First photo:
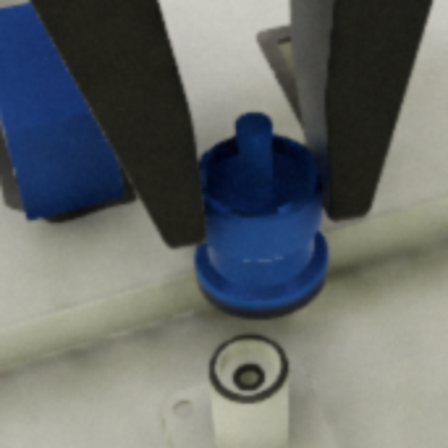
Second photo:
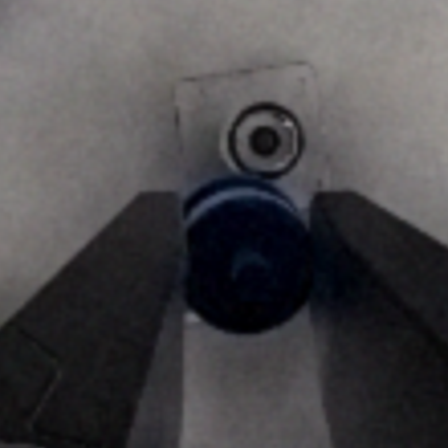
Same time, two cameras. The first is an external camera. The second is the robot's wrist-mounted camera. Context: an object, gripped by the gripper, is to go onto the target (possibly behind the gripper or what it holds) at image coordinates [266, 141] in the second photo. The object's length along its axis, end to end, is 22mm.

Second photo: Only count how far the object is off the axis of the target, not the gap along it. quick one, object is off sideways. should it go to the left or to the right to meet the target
to the right
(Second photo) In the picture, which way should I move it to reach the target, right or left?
right
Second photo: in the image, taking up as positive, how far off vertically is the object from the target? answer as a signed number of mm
-10.6 mm
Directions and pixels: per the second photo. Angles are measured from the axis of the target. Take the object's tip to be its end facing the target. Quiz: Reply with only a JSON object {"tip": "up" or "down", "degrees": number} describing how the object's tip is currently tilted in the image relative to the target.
{"tip": "up", "degrees": 6}
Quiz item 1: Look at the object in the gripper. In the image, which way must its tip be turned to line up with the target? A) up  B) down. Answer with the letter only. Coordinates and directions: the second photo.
B
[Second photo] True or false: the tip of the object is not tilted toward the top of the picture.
False
